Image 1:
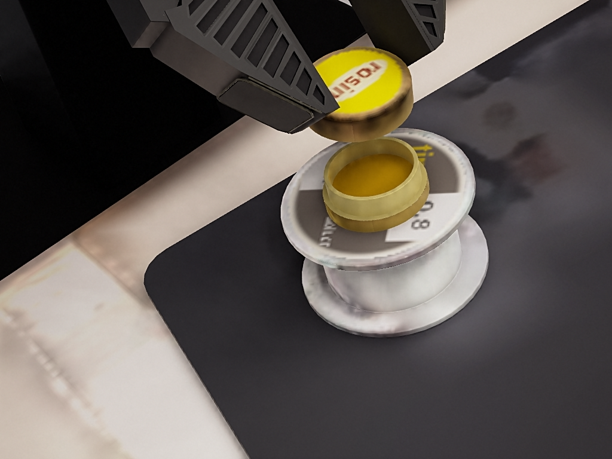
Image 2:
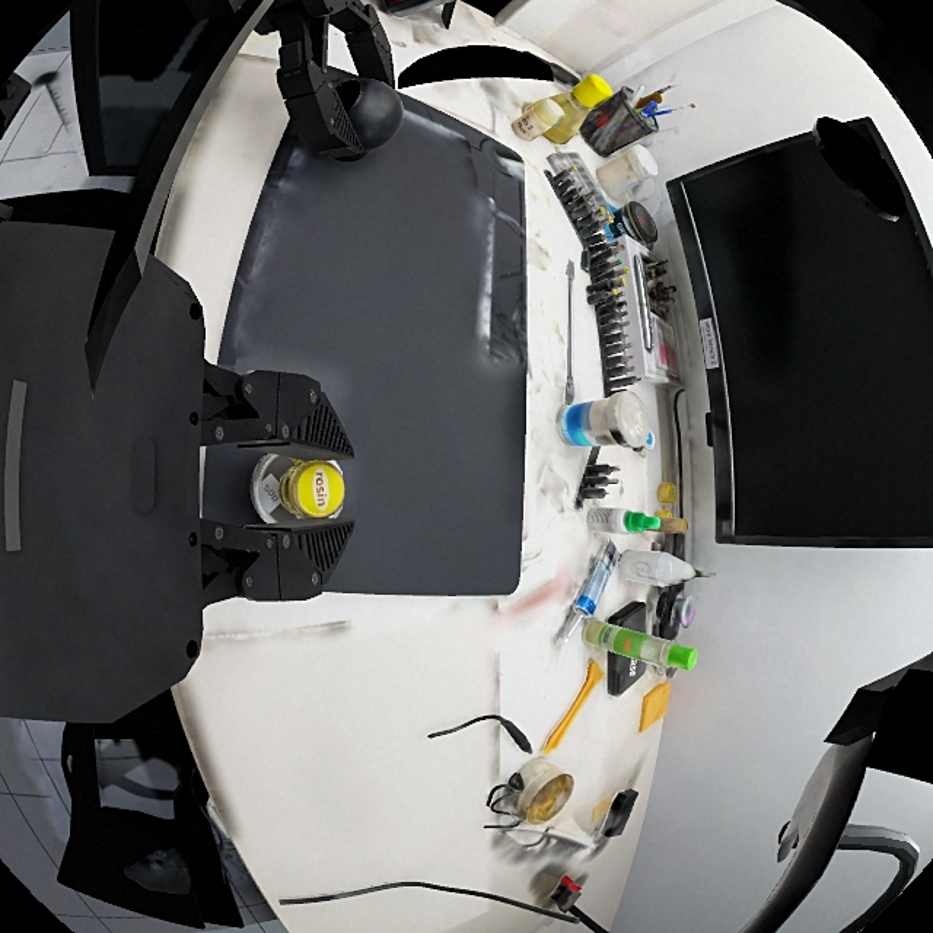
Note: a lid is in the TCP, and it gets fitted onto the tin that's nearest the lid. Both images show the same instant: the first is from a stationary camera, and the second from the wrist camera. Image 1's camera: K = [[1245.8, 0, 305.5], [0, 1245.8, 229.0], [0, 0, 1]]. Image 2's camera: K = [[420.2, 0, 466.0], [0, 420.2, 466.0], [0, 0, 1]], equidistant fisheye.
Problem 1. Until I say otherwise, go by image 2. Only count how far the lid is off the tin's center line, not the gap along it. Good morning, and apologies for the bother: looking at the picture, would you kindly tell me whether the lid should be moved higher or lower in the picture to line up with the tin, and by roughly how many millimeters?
Lower, by 0.7 mm
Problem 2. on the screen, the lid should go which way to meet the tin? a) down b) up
a
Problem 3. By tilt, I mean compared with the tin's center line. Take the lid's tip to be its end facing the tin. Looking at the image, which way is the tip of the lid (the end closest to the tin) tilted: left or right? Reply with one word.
left
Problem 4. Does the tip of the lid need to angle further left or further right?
Further right
